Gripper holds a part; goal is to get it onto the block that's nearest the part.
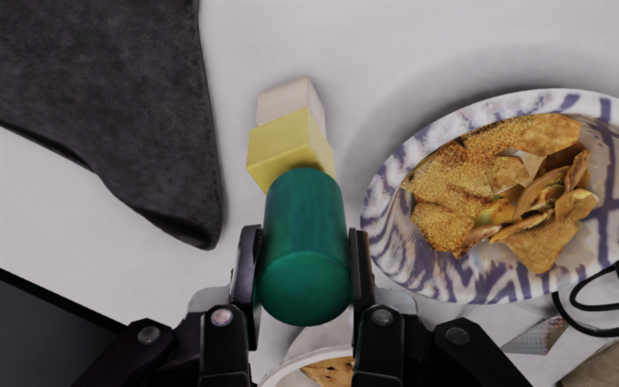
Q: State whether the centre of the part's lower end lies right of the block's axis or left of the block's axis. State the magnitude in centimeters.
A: Right, 0.54 cm

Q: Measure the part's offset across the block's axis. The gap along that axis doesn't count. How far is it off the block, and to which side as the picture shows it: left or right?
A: 5.4 mm to the right

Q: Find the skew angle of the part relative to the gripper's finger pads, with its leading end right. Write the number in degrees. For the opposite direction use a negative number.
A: -0.9

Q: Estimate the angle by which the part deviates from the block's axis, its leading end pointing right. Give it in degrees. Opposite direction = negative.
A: -0.1

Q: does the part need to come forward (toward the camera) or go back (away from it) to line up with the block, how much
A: back, 4.6 mm

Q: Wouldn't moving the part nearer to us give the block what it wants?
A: No

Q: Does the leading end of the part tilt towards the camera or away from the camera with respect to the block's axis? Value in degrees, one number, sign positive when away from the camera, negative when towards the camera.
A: 14.1

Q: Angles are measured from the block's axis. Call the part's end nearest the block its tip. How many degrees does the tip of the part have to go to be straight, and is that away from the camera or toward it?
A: 14.1°, toward the camera

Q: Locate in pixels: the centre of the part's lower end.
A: (304, 200)

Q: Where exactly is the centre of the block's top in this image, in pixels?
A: (291, 180)

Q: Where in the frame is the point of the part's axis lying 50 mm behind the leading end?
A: (303, 278)

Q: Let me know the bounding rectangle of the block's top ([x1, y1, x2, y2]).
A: [244, 144, 337, 212]

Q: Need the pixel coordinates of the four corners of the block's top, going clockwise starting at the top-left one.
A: (244, 167), (308, 144), (337, 192), (277, 212)

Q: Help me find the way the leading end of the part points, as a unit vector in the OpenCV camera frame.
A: [0.00, -0.49, 0.87]

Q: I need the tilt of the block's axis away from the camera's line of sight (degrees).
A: 41.8°

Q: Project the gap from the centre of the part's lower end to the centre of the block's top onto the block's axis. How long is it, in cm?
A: 1.71 cm

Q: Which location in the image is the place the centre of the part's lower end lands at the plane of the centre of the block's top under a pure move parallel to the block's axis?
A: (305, 172)
